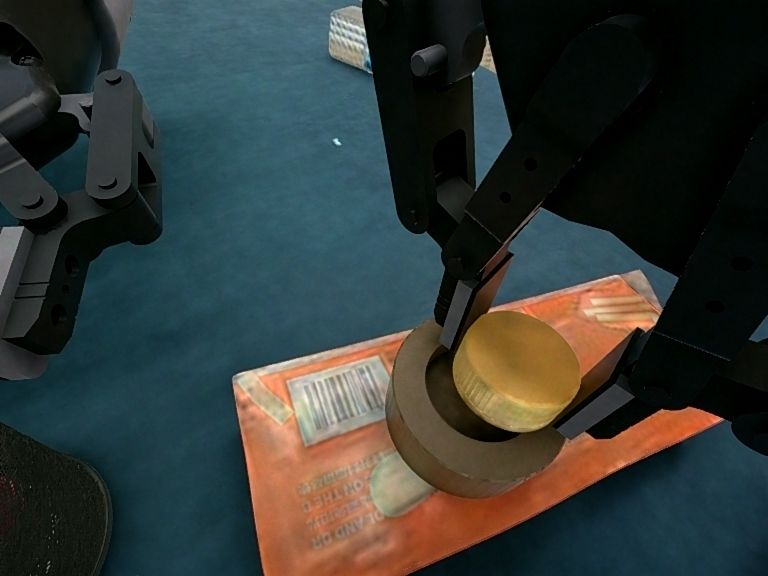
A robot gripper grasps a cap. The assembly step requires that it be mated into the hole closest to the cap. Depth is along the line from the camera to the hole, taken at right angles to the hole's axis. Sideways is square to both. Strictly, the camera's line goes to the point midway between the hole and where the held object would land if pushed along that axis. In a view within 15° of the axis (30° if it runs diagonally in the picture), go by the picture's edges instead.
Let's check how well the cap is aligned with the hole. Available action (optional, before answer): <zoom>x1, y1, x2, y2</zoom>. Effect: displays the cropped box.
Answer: <zoom>350, 230, 630, 510</zoom>
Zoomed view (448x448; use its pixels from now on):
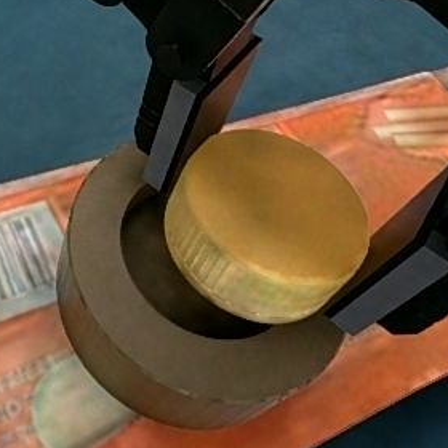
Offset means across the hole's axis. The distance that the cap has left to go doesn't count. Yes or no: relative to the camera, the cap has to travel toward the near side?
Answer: Yes
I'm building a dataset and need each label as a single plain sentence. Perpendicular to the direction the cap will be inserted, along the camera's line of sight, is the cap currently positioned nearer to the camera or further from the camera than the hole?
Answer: It is positioned further from the camera.
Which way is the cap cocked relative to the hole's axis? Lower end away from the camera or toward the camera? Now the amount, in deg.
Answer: 4° toward
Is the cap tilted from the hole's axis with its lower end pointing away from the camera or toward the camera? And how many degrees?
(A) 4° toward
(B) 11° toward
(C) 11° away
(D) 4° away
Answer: A
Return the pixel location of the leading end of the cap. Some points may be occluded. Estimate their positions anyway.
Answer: (249, 238)
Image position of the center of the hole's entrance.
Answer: (209, 246)
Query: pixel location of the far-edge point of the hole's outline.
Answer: (252, 189)
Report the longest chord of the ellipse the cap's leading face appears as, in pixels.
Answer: 187
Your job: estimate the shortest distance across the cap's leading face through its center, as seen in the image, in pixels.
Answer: 136
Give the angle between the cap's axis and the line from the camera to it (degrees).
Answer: 38
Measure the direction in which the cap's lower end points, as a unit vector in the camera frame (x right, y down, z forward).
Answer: [-0.12, 0.69, 0.72]
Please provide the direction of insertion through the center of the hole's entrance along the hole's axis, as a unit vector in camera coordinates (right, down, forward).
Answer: [-0.10, 0.63, 0.77]
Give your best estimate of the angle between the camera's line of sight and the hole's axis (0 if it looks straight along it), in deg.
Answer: 32
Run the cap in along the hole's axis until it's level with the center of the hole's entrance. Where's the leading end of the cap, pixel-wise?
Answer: (244, 244)
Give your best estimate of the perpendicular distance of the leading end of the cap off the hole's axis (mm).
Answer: 8.5
